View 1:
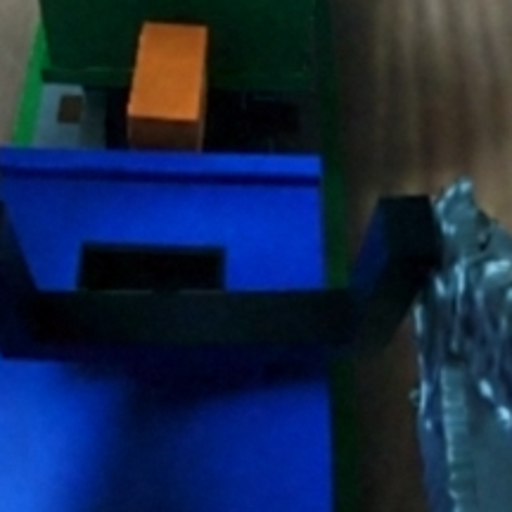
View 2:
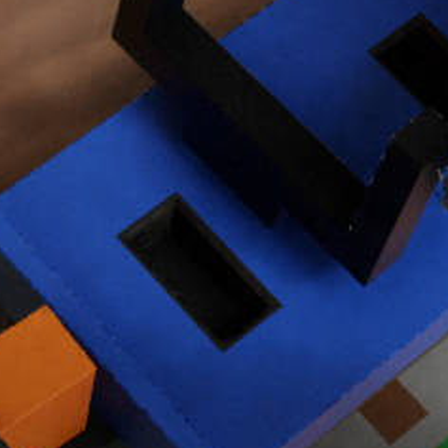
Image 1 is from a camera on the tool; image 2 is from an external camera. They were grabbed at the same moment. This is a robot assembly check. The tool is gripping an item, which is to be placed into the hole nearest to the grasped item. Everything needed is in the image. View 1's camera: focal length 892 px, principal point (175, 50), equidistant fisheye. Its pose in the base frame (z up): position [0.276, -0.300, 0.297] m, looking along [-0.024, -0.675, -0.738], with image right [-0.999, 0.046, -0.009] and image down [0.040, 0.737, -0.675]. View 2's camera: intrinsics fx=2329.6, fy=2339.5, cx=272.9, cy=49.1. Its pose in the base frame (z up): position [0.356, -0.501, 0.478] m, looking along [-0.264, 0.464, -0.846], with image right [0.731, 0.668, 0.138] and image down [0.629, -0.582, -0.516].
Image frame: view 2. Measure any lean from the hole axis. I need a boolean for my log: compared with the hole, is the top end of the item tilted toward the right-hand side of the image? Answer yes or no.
yes

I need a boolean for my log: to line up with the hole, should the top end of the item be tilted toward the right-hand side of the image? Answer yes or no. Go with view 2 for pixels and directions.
no

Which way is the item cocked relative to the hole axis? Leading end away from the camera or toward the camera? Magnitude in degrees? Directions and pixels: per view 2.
3 deg toward

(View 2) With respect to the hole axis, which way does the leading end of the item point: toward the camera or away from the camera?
toward

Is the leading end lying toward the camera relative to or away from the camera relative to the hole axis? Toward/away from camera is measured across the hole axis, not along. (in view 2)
away

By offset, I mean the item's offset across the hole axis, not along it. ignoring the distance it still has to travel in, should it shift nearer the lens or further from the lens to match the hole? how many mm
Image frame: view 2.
nearer the lens, 16 mm

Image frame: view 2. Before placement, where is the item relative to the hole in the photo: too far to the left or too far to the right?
It's too far to the right.

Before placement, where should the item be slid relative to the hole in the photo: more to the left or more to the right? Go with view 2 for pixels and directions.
It should be slid more to the left.
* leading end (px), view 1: (192, 357)
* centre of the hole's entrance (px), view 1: (150, 276)
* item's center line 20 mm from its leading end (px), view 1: (192, 309)
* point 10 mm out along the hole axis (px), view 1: (148, 245)
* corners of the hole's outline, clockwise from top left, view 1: (86, 246), (219, 252), (218, 305), (80, 299)
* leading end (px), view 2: (241, 176)
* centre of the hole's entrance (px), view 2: (198, 270)
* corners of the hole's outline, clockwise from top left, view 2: (125, 237), (175, 200), (272, 304), (222, 343)
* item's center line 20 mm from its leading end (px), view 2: (267, 106)
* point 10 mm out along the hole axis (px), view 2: (206, 240)
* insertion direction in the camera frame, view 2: [-0.14, 0.52, 0.85]
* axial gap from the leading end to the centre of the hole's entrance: 2 mm
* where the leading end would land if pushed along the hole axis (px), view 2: (239, 182)
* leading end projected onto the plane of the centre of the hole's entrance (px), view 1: (192, 361)

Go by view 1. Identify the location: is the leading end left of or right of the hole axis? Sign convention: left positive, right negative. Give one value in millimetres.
-6

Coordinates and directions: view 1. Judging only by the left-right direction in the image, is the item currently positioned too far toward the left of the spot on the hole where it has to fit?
No
